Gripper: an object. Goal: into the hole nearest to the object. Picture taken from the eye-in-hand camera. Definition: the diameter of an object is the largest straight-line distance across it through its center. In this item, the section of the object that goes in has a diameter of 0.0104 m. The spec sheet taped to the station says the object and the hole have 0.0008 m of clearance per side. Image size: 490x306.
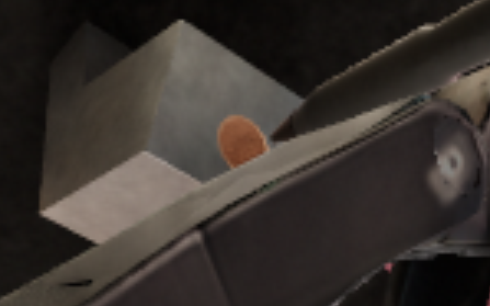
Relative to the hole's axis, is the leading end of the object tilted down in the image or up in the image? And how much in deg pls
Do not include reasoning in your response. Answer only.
0.9° up

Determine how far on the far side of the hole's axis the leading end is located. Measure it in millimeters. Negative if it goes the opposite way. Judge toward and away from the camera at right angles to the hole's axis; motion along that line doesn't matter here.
0

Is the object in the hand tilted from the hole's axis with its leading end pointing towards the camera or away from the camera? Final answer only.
away

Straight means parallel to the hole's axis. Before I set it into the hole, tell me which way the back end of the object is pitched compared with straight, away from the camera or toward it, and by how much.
Toward the camera by 7.7°

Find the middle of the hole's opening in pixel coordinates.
(243, 145)

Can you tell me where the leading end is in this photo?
(274, 138)

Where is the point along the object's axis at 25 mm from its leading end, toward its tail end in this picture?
(351, 99)

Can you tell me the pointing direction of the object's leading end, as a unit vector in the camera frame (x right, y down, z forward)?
[-0.63, 0.36, 0.68]

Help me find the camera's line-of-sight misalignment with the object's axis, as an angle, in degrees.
39.6

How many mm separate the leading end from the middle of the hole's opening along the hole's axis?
8 mm

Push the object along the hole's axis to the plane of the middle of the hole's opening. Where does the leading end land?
(248, 152)

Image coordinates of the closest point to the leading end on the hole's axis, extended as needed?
(269, 131)

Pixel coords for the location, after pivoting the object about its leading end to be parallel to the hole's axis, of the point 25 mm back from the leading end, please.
(360, 91)
